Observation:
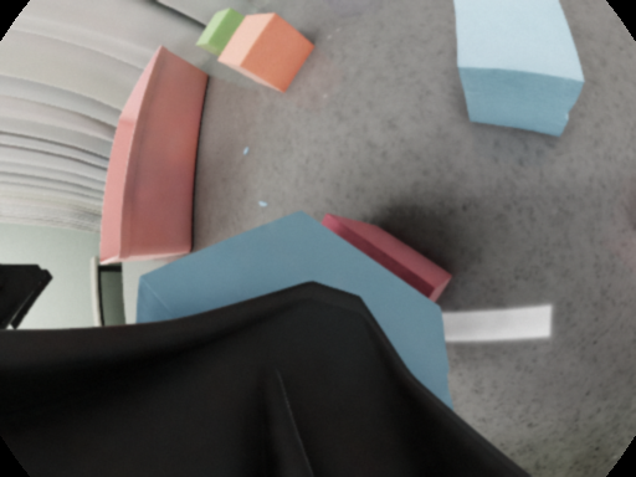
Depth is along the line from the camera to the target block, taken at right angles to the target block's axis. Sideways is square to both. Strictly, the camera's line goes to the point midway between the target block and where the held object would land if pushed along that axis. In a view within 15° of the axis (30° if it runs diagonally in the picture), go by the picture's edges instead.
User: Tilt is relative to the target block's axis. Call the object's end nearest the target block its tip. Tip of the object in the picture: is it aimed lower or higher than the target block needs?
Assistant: higher
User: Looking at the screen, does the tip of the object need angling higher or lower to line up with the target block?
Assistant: Lower
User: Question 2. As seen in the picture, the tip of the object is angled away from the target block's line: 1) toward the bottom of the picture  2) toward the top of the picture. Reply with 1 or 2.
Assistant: 2
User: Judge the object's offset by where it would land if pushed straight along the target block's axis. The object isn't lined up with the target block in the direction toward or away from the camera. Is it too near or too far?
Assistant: Too near
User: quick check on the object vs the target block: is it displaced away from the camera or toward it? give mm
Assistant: toward the camera, 3.0 mm
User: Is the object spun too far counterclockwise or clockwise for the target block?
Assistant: Clockwise
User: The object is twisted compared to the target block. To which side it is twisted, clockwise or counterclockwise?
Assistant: Clockwise
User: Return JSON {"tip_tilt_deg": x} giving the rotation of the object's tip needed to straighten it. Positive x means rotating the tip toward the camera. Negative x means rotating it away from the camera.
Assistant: {"tip_tilt_deg": 8}
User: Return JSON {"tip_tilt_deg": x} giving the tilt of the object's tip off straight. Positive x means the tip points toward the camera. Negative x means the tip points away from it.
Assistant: {"tip_tilt_deg": -8}
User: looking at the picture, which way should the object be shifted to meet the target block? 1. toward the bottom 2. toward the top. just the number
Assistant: 2
